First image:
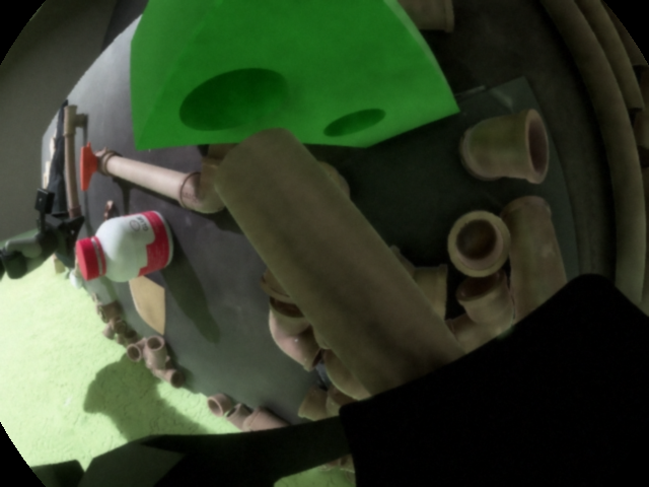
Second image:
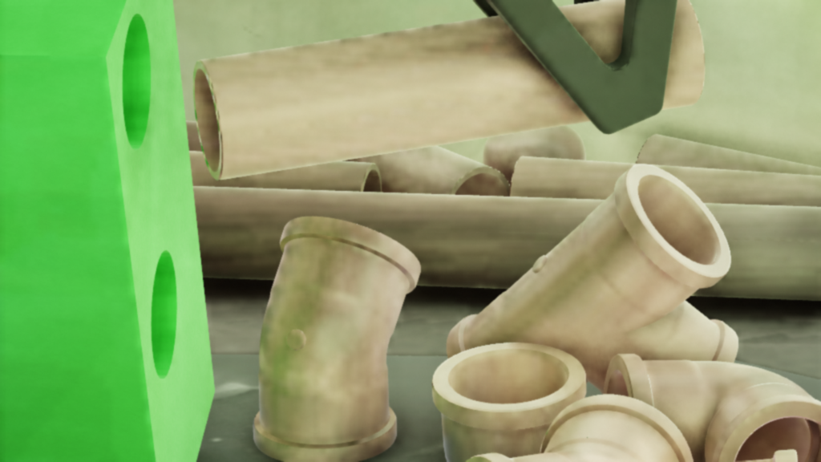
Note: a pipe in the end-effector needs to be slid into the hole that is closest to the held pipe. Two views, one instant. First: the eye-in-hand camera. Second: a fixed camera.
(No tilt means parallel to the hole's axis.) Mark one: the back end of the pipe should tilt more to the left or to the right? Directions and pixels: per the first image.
left

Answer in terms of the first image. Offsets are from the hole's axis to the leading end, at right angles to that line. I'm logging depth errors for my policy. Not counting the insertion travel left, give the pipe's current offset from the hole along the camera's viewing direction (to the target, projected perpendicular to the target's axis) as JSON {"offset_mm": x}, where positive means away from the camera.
{"offset_mm": 8}

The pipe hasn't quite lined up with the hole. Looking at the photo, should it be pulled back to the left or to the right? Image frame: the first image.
It should be pulled back to the left.

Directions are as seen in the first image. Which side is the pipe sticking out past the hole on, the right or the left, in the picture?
right

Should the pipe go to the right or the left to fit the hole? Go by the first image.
It should go to the left.

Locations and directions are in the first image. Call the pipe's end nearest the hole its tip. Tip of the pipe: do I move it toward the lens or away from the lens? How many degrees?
Toward the lens, 16°

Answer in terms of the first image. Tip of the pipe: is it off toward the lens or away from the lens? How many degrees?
Away from the lens, 16°
